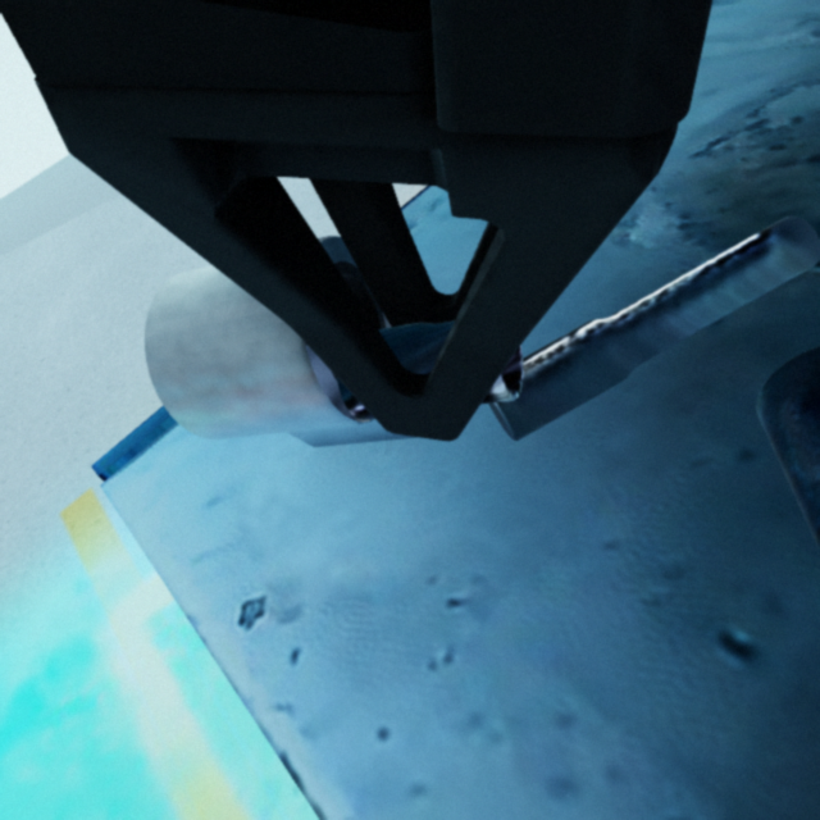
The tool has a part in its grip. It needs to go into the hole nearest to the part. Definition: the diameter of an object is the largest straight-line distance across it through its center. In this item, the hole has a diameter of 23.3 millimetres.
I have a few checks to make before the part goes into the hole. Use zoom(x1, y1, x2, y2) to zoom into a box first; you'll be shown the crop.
zoom(220, 240, 550, 570)
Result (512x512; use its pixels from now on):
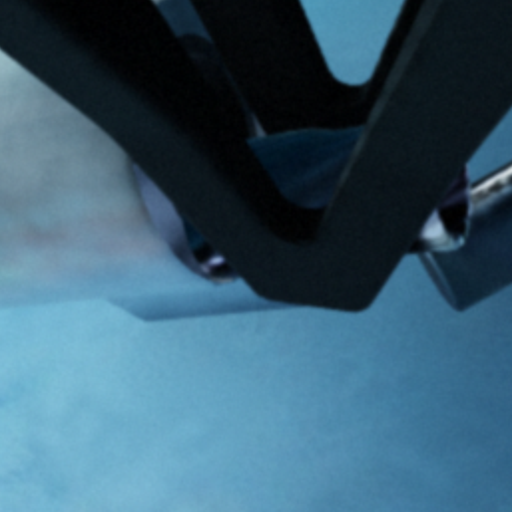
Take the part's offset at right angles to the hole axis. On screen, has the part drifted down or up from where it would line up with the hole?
Down
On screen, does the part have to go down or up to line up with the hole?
Up
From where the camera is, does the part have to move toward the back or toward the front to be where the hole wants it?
back
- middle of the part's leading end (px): (216, 212)
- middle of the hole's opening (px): (209, 139)
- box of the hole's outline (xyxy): [161, 52, 251, 226]
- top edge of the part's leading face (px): (205, 145)
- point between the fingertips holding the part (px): (333, 240)
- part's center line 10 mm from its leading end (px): (283, 204)
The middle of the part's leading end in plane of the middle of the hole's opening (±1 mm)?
yes
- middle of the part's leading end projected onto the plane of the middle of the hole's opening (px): (214, 213)
